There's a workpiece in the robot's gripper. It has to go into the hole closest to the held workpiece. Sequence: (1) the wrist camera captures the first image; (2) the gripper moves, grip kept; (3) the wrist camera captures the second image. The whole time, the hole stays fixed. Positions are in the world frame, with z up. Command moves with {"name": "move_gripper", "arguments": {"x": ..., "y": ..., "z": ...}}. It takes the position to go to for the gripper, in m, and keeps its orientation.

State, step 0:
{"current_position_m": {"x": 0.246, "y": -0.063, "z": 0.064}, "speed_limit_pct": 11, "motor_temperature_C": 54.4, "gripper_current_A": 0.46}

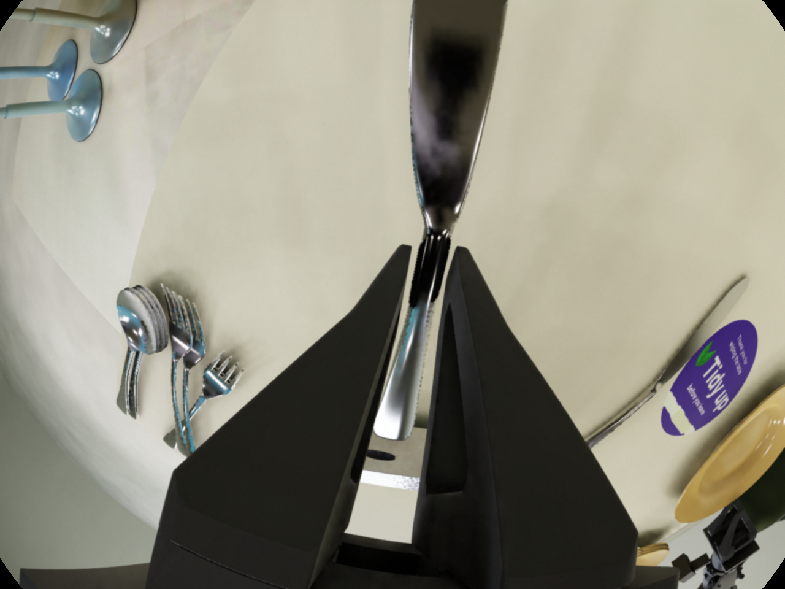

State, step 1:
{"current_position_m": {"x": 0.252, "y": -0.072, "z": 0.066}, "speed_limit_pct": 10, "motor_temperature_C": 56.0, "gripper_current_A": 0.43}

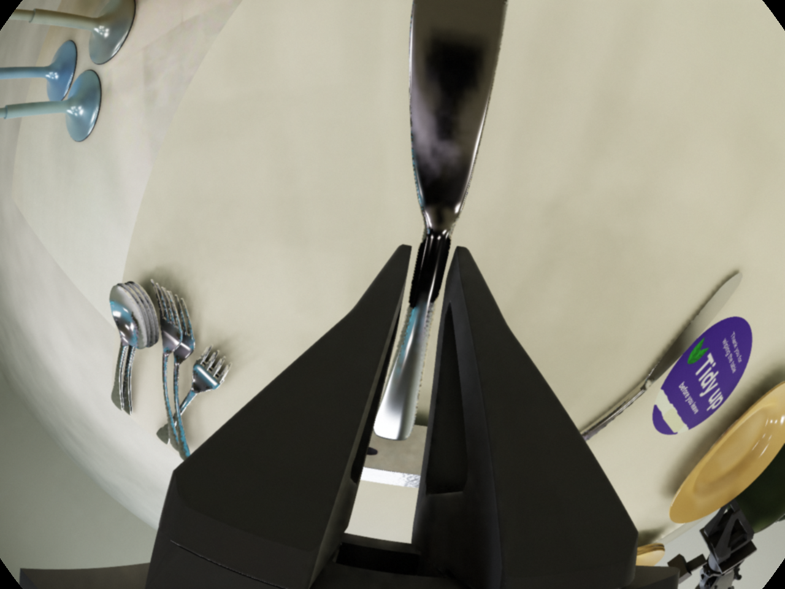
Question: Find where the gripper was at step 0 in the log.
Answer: {"x": 0.246, "y": -0.063, "z": 0.064}
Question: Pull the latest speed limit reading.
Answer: 10%
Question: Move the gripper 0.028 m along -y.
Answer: {"name": "move_gripper", "arguments": {"x": 0.252, "y": -0.100, "z": 0.066}}
